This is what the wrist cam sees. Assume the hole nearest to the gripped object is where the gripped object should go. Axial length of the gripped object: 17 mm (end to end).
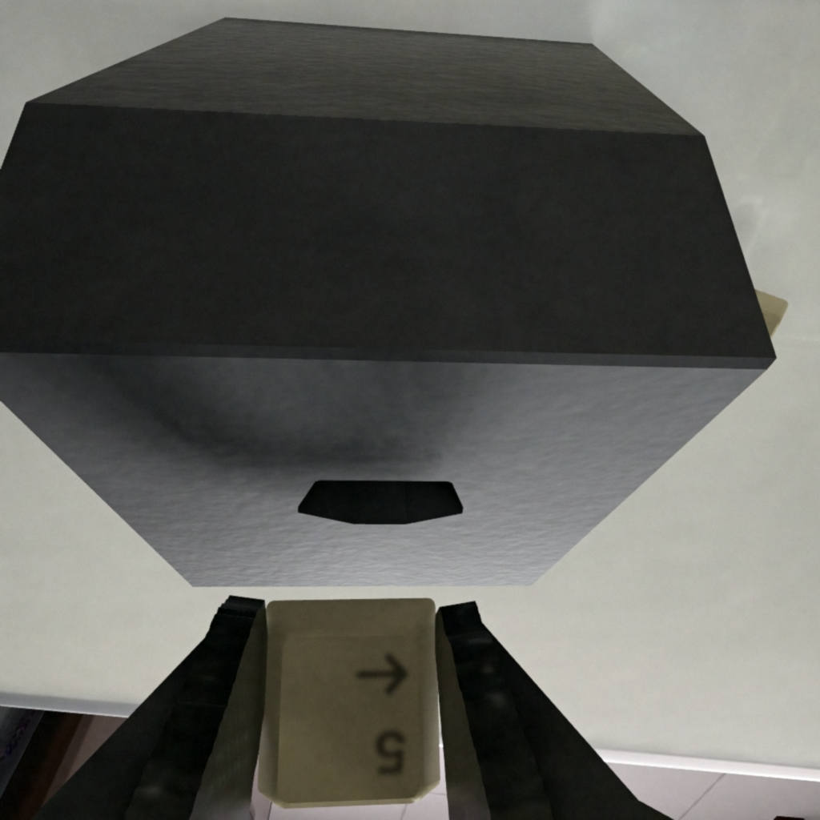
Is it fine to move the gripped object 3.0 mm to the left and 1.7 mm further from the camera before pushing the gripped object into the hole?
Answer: Not yet. That move goes the wrong way. Tilt the gripped object's tail end 9° nearer to the camera, pivoting on its leading end. Shift the gripped object 3.0 mm to the right and 1.7 mm further from the camera. Then push it straight in.
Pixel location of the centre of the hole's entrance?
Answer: (381, 504)
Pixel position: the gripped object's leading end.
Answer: (351, 598)
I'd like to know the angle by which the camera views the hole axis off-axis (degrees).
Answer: 71°
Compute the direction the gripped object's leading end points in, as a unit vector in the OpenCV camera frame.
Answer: [-0.02, -0.95, 0.32]
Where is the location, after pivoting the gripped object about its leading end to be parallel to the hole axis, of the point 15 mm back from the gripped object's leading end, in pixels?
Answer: (347, 772)
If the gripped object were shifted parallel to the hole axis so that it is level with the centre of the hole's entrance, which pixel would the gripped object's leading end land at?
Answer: (353, 499)
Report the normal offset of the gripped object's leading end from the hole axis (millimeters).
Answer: 3.4 mm
